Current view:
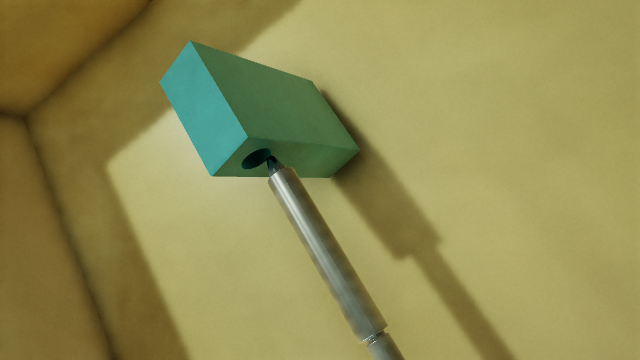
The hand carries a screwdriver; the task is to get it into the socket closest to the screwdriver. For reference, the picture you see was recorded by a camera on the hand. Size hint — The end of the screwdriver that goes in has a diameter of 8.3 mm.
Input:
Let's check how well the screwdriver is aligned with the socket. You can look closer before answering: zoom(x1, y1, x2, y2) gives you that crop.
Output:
zoom(200, 120, 320, 240)
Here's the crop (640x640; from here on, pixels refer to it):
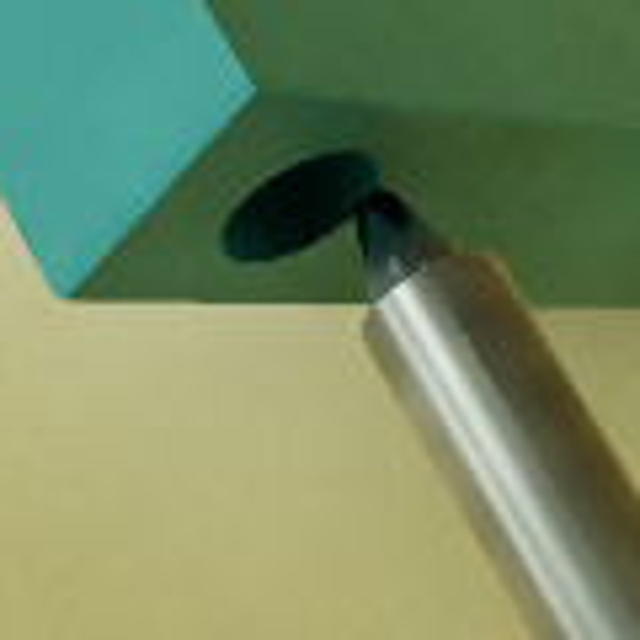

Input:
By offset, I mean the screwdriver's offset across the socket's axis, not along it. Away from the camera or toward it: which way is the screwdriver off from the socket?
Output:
away

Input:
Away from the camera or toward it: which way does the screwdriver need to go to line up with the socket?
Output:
toward

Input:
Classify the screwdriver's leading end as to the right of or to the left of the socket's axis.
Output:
Right
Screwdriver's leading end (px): [368, 193]
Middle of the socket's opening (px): [300, 207]
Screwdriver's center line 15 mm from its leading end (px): [503, 421]
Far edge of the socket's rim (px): [321, 239]
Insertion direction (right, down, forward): [-0.51, -0.79, 0.33]

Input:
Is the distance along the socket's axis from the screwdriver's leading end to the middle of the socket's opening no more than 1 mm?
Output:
Yes
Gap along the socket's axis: 0.3 mm
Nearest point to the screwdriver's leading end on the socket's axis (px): [303, 211]
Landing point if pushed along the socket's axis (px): [365, 190]
